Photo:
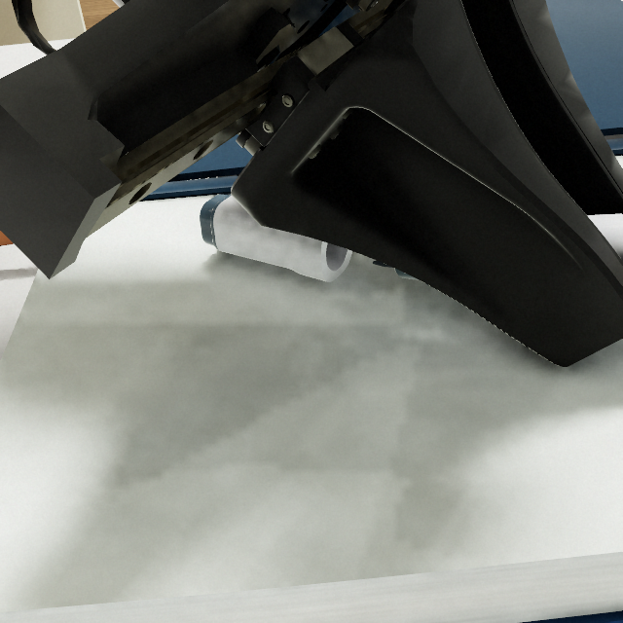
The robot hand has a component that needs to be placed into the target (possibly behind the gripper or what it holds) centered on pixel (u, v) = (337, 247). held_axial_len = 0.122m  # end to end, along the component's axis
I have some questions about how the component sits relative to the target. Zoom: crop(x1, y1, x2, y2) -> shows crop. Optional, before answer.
crop(290, 190, 400, 300)
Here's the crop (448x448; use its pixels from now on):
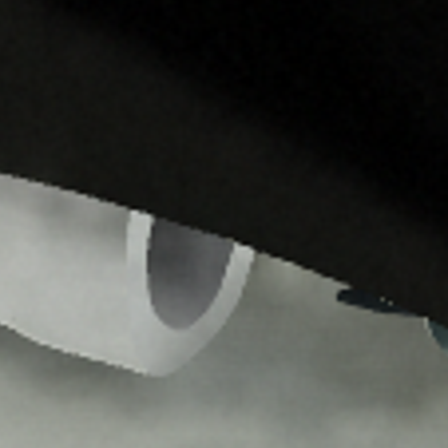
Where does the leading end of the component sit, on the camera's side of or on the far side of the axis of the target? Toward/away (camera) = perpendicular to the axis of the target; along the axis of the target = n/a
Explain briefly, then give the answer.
Leading end at [338, 296], target at [194, 233]
Gap along the axis ≈ 8.8 mm
Pushed straight in, it lands at [203, 265]
Its miss has a component of 16.4 px away from the camera
Scale that way ≈ 7.48 px/mm
Offset = 16.4 / 7.48 = 2.2 mm
Answer: far side
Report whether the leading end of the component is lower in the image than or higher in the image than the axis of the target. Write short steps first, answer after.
Leading end at [338, 296], target at [194, 233]
Gap along the axis ≈ 8.8 mm
Pushed straight in, it lands at [203, 265]
Its miss has a component of 29.7 px down in the image
Scale that way ≈ 17.27 px/mm
Offset = 29.7 / 17.27 = 1.7 mm
Answer: lower
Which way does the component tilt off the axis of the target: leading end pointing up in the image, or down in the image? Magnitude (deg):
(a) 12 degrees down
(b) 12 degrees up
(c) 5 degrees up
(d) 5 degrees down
a
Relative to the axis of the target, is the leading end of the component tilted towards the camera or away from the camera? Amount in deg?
away, 8 degrees
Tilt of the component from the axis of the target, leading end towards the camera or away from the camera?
away
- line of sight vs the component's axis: 59 degrees
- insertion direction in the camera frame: [-0.86, -0.23, 0.45]
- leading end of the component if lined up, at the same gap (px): [330, 263]
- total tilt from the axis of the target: 15 degrees
